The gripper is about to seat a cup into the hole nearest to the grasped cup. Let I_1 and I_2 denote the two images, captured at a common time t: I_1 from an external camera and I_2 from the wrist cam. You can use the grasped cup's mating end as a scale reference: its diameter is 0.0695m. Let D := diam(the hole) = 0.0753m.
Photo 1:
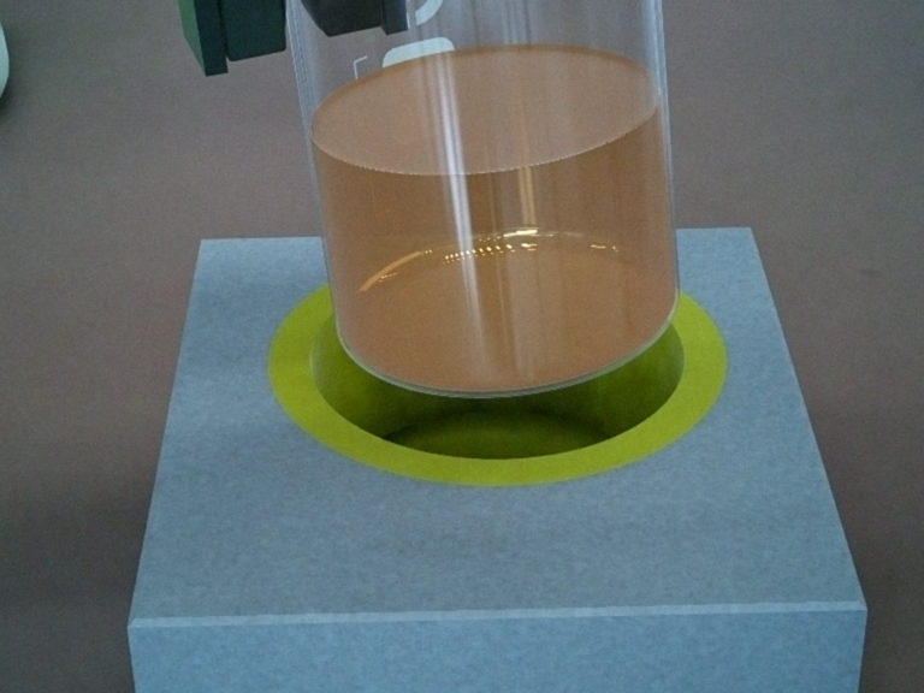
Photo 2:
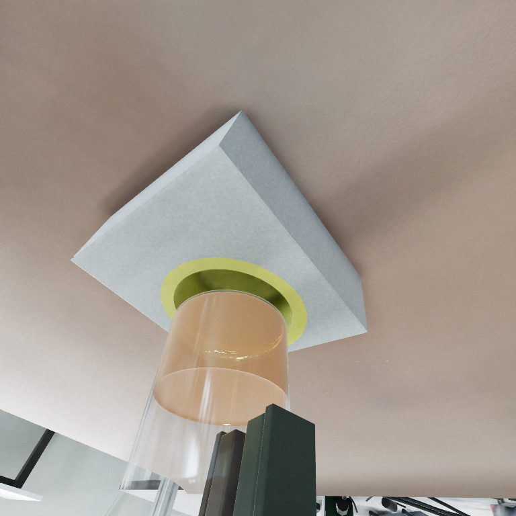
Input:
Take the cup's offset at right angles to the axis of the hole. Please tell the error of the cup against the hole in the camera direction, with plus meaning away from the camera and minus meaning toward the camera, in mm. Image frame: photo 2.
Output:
+4.1 mm
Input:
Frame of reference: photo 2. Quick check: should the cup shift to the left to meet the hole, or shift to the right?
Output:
It should shift to the left.
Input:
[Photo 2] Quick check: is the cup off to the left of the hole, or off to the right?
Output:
It's off to the right.
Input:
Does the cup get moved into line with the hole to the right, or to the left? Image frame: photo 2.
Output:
left
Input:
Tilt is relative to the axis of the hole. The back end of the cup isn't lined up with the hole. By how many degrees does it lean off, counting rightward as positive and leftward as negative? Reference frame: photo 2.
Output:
+7°
